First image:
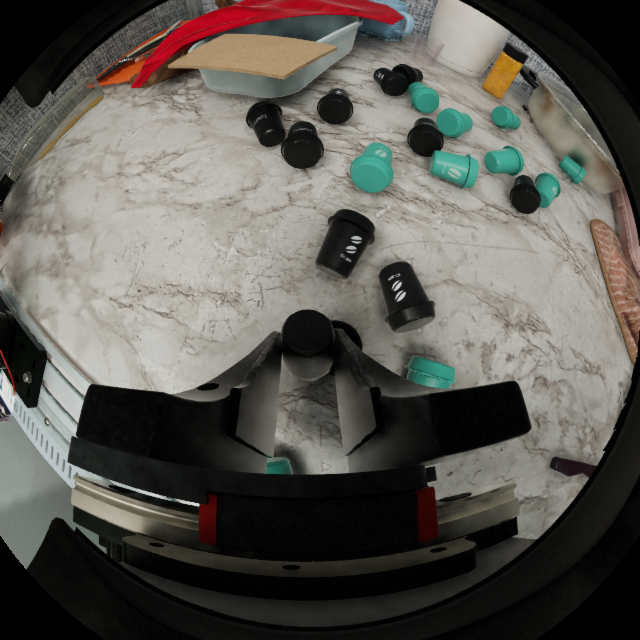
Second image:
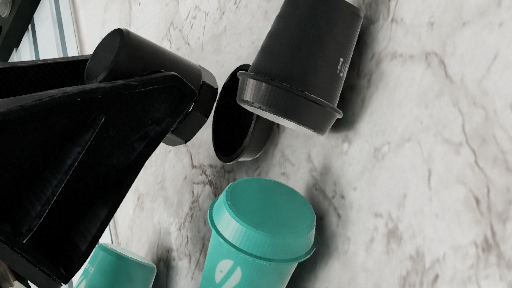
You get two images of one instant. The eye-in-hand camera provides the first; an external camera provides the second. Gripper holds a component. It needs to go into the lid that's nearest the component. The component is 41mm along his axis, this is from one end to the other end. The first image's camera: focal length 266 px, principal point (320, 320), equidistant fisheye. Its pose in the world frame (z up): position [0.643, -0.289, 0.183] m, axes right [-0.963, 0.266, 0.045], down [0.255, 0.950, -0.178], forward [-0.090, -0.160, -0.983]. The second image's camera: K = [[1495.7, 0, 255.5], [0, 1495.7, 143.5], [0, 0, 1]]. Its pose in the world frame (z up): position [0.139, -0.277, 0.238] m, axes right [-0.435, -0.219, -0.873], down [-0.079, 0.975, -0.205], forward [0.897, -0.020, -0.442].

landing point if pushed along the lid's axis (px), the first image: (308, 358)
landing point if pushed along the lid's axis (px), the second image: (212, 115)
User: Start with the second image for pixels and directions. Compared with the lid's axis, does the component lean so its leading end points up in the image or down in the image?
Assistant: down
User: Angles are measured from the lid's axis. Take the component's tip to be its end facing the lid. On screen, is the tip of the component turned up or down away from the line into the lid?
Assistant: down
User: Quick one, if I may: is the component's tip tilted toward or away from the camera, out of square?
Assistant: Away
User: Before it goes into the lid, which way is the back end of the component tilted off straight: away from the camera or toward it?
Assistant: The back end is tilted 3° toward the camera.
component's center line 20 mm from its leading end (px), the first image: (308, 346)
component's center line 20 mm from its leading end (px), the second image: (149, 84)
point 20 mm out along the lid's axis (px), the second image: (184, 100)
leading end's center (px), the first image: (308, 357)
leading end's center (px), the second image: (192, 110)
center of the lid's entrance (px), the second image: (234, 113)
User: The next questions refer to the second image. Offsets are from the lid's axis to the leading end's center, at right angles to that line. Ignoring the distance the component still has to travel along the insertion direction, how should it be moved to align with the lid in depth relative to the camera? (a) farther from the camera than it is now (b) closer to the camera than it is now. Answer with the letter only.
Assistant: b
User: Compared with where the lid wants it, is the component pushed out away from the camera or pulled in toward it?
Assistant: Pushed out
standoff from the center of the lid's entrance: 8.1 mm
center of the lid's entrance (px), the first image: (335, 347)
